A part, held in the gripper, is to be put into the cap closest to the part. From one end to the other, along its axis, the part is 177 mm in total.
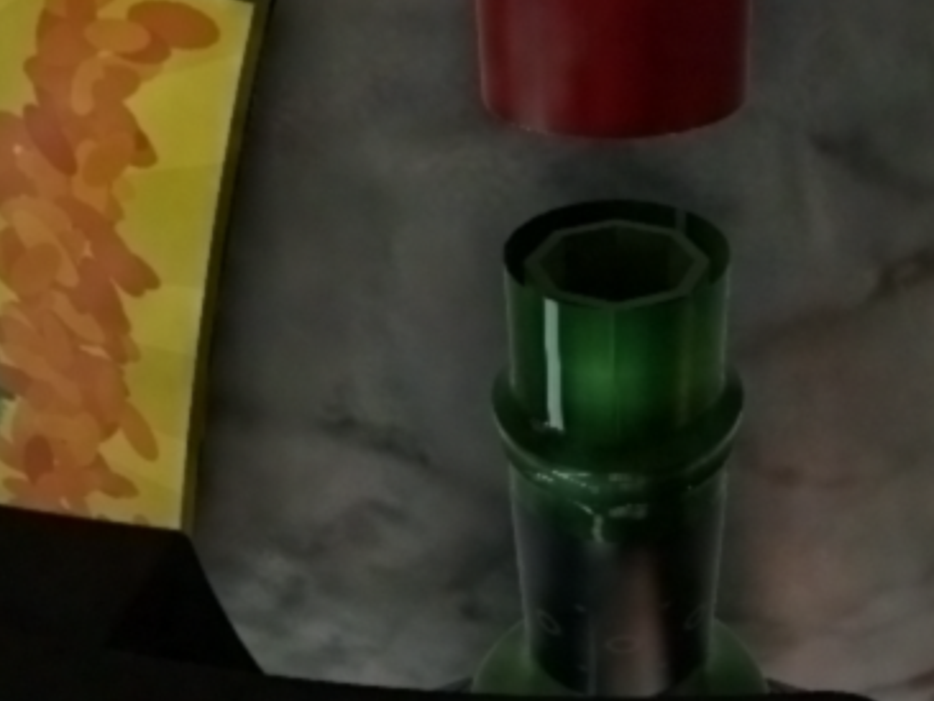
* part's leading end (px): (616, 248)
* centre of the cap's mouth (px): (615, 89)
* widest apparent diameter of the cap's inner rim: 256 px
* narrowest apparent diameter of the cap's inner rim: 85 px
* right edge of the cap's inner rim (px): (742, 88)
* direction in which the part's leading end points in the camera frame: [-0.01, -0.88, -0.47]
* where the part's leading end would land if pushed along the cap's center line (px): (614, 83)

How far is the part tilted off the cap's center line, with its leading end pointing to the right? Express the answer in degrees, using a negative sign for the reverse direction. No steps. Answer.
0

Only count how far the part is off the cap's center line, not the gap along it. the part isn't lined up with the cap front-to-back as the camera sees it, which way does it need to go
forward, toward the camera
